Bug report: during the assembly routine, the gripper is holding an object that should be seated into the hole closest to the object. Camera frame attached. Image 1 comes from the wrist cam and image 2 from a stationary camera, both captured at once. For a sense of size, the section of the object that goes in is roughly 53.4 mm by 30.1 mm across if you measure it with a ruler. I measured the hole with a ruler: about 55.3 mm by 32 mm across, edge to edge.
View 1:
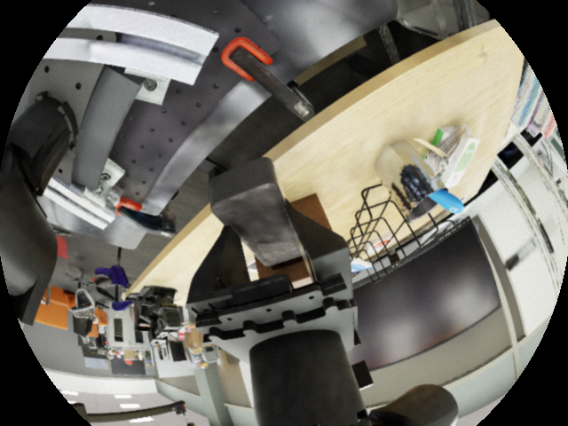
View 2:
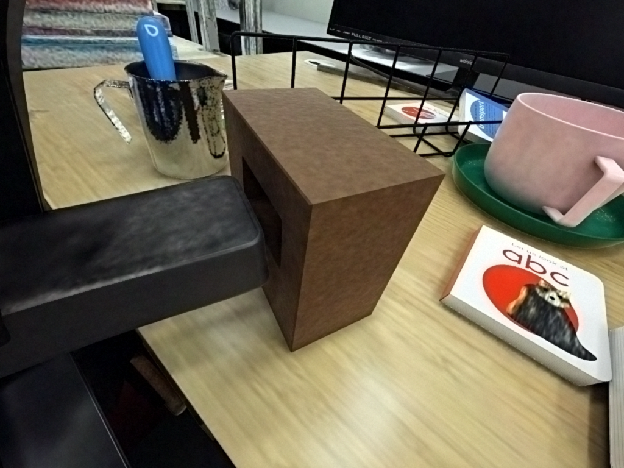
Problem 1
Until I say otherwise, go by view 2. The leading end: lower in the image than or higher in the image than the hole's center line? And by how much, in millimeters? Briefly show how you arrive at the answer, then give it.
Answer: Leading end at (254,224), hole at (259,208)
Gap along the axis ≈ 4.6 mm
Pushed straight in, it lands at (264,222)
Its miss has a component of 14.0 px down in the image
Scale that way ≈ 2.06 px/mm
Offset = 14.0 / 2.06 = 6.8 mm
Answer: Lower, 6.8 mm

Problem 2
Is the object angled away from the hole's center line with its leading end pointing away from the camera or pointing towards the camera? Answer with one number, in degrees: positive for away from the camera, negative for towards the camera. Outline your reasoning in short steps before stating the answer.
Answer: If it were straight, the object would be seen about 78° from end-on
It's seen about 82° from end-on
Its rear end leans 82 - 78 = 4° away from the camera, so its leading end points towards the camera
Answer: -4

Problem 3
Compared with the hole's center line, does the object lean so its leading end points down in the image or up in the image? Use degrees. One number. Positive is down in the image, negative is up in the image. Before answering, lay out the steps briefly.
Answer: Leading end at (254,224)
50 mm back along its center line: (136,255)
If it were straight, that would be at (134,253)
The difference has a component of 2.7 px down in the image
At about 2.47 px/mm, that's 2.7 / 2.47 = 1.1 mm
Its rear end leans asin(1.1 / 50) = 1° that way, so its leading end points up in the image
Answer: -1

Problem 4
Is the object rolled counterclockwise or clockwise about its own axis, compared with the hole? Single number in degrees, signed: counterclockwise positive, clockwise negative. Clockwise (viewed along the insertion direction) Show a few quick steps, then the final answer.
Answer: Across its leading end, its midline runs from (251,199) to (257,245)
Matched to the hole, that would run from (251,200) to (257,245)
So it's rolled about 1° counterclockwise
Answer: 1

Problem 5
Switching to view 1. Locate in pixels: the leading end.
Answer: (283,250)

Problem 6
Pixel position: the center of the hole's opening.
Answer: (290,252)

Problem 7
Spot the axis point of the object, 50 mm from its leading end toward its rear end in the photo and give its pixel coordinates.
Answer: (271,231)

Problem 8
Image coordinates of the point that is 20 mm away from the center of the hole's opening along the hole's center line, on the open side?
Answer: (286,247)

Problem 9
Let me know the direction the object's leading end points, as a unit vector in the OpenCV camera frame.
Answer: [0.24, 0.54, 0.81]

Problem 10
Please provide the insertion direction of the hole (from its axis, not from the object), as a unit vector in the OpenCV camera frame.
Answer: [0.26, 0.48, 0.84]

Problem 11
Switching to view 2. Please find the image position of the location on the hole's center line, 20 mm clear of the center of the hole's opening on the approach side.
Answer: (217,218)

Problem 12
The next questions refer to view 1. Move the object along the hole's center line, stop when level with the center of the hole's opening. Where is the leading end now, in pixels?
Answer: (284,251)
